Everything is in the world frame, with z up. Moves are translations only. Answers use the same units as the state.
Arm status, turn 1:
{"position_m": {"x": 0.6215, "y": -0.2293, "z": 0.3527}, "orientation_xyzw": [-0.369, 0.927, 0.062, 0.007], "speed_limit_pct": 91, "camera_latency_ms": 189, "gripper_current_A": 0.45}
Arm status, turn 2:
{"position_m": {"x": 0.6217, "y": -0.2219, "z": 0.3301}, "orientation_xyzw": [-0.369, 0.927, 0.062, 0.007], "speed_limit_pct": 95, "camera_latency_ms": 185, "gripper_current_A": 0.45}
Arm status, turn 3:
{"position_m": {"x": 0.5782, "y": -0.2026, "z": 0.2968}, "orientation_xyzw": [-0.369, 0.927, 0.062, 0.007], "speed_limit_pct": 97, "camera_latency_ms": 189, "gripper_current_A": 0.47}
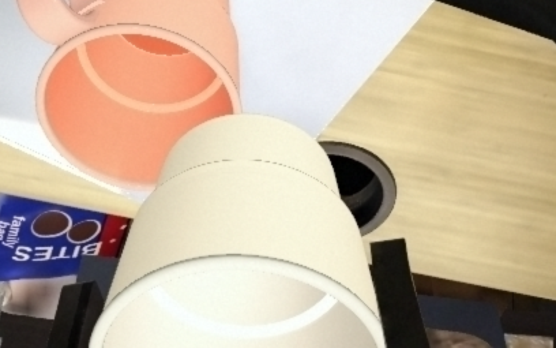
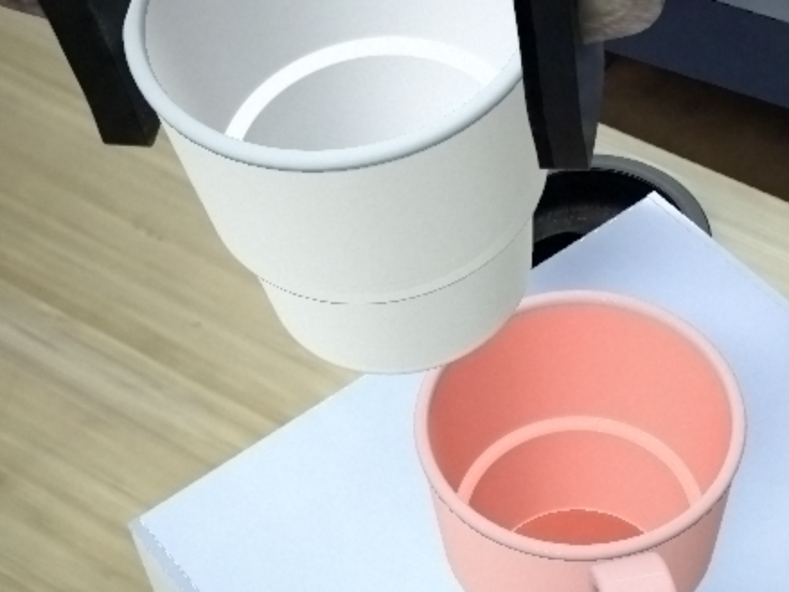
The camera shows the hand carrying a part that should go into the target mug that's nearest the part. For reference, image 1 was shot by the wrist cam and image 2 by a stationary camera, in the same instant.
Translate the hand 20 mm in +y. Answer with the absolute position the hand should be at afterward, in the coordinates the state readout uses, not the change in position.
{"x": 0.5782, "y": -0.1826, "z": 0.2968}
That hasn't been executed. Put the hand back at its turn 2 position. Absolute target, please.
{"x": 0.6217, "y": -0.2219, "z": 0.3301}
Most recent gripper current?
0.47 A
